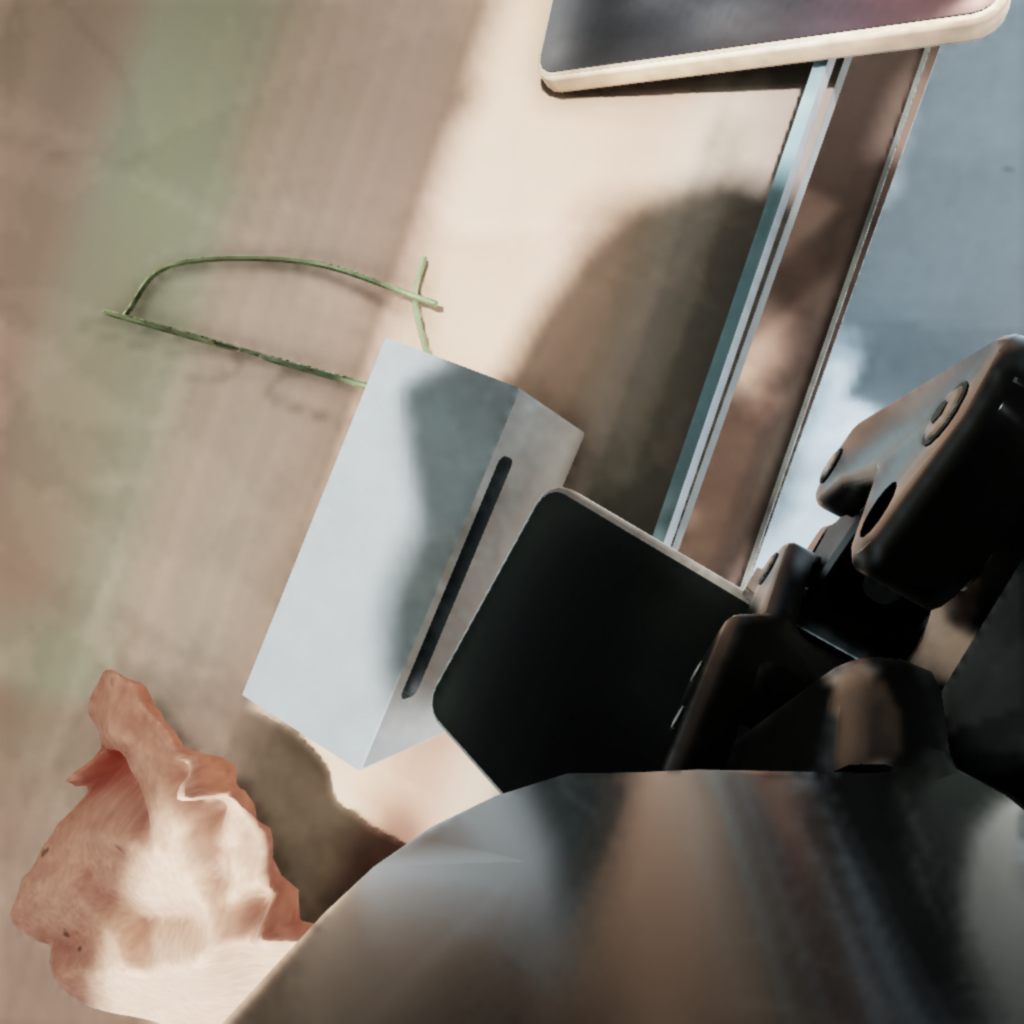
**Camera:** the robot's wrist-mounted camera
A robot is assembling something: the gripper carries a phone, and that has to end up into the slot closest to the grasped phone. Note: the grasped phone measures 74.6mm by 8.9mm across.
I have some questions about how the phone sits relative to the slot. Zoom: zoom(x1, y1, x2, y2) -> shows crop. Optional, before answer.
zoom(360, 380, 810, 830)
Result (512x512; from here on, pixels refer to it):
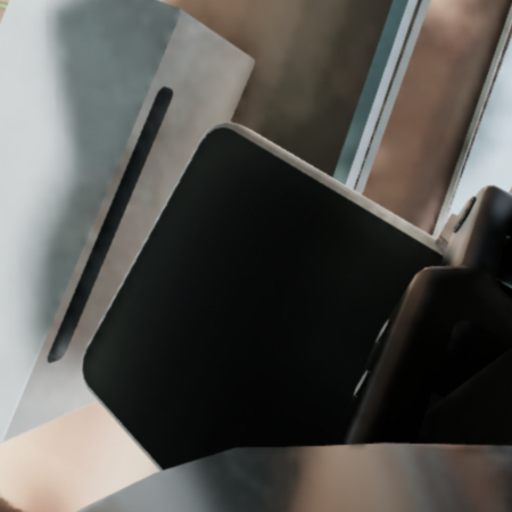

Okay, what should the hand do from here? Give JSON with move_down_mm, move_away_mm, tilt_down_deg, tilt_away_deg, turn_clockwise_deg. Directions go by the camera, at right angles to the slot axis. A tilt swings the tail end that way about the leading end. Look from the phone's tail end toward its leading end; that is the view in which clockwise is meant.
{"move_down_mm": 0.0, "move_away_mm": -0.1, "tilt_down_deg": -10, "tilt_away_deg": 22, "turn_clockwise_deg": -2}
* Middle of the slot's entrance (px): (110, 226)
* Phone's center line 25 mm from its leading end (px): (214, 299)
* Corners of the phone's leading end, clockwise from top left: (205, 122), (226, 132), (98, 363), (74, 360)
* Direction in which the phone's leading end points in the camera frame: [-0.60, -0.40, 0.69]
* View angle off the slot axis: 68°
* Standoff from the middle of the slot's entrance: 12.0 mm
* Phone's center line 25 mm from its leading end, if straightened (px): (239, 291)
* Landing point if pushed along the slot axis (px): (110, 226)
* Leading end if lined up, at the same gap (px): (150, 246)
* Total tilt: 24°
